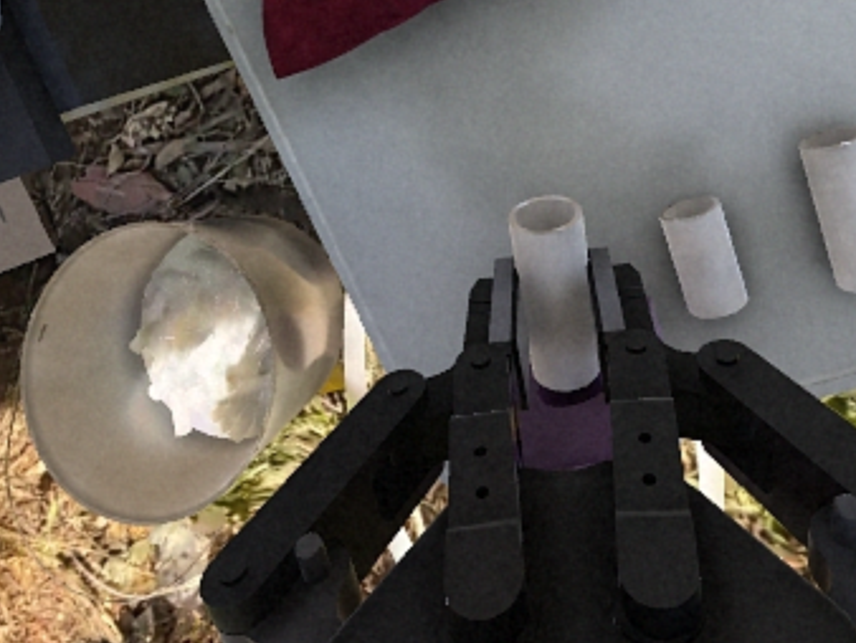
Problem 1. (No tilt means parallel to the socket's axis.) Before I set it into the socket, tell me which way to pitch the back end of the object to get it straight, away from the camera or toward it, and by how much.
Away from the camera by 13°
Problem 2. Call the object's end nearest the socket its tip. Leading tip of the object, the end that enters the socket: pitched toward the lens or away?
Away
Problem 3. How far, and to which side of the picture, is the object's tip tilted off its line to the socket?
9° to the left
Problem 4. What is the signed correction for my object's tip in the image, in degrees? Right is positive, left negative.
9°
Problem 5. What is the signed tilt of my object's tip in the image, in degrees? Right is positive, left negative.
-9°
